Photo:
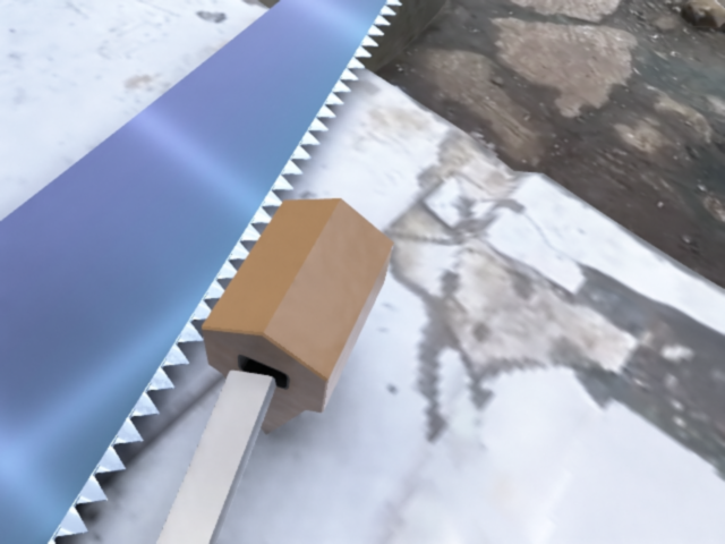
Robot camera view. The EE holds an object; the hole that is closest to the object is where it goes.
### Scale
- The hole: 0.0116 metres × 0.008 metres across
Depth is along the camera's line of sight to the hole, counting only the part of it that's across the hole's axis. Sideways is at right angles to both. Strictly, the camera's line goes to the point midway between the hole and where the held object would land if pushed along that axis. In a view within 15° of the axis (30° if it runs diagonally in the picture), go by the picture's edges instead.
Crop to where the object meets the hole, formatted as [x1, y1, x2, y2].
[120, 294, 370, 544]
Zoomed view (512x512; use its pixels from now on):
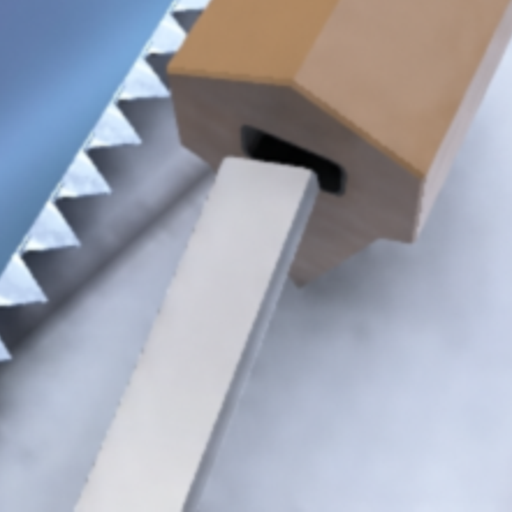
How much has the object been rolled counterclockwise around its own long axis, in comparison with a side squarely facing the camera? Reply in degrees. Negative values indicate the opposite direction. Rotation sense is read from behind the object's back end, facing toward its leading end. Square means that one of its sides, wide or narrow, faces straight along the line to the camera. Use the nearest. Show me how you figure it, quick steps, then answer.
Across its leading end, its midline runs from (229, 159) to (318, 182)
Square to the camera, that would run from (228, 154) to (318, 187)
So it's rolled about 17° counterclockwise
Answer: 17
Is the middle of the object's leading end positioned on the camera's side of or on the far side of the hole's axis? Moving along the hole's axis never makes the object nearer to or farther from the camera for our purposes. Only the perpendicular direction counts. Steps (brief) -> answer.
Leading end at (273, 170), hole at (293, 161)
Gap along the axis ≈ 4.5 mm
Pushed straight in, it lands at (293, 135)
Its miss has a component of 23.1 px towards the camera
Scale that way ≈ 3.7 px/mm
Offset = 23.1 / 3.7 = 6.2 mm
Answer: camera's side
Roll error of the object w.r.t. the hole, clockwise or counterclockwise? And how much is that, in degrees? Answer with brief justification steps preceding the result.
Across its leading end, its midline runs from (229, 159) to (318, 182)
Matched to the hole, that would run from (228, 157) to (318, 184)
So it's rolled about 6° counterclockwise
Answer: 6° counterclockwise
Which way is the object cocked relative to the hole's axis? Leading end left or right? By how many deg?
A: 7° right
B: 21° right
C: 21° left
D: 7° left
D
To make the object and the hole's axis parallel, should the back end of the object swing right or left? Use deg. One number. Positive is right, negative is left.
-7
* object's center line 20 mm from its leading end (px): (198, 358)
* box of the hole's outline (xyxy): [244, 124, 342, 197]
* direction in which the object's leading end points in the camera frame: [0.26, -0.80, 0.54]
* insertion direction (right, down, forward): [0.37, -0.74, 0.56]
